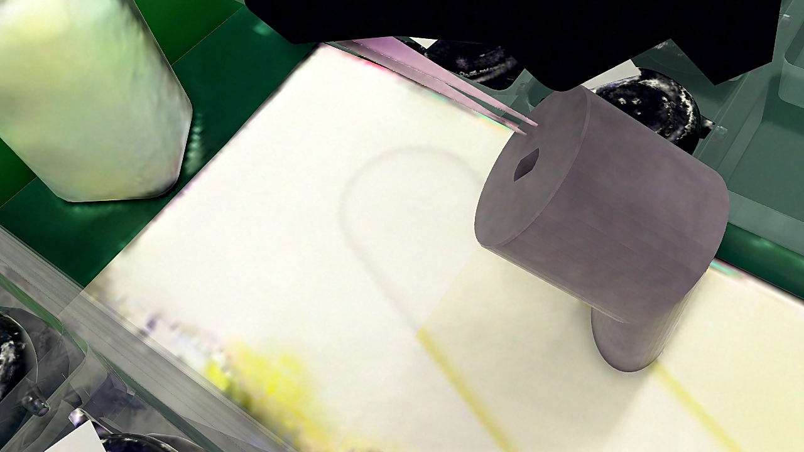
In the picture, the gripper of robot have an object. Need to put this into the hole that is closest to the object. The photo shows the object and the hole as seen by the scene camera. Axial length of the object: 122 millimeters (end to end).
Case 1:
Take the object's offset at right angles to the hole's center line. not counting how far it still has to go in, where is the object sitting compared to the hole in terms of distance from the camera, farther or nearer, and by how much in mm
farther, 4 mm
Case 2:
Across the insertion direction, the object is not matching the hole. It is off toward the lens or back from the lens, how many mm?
Back from the lens, 4 mm.
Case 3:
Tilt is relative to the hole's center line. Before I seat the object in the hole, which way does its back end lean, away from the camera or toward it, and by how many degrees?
Away from the camera, by 3 degrees.
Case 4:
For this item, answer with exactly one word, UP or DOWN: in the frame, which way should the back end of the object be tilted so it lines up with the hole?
UP
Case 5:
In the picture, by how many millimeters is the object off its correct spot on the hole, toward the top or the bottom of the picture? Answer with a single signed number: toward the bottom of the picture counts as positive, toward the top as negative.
-8 mm
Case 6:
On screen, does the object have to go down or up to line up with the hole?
Down
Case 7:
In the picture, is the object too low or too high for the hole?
It's too high in the picture.
